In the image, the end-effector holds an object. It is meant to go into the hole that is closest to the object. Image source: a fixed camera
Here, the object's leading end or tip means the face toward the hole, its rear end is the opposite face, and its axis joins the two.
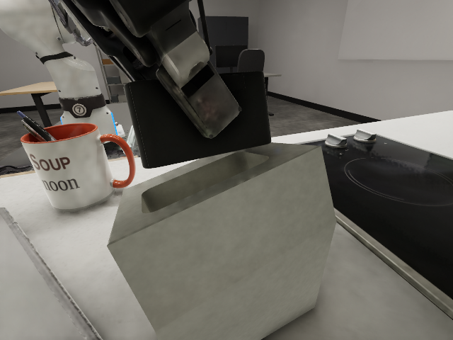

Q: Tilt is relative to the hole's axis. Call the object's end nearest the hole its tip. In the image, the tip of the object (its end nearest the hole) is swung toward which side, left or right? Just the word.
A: left
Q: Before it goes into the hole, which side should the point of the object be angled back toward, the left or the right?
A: It should be angled back toward the right.
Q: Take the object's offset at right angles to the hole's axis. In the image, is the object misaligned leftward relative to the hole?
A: No
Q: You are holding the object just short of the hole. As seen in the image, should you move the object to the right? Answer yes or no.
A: No
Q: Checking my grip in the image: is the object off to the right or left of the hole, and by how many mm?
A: Right, 7 mm
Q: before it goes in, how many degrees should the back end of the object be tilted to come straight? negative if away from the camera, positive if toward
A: +3°
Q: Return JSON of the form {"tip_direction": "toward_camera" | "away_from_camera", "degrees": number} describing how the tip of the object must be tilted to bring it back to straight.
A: {"tip_direction": "away_from_camera", "degrees": 3}
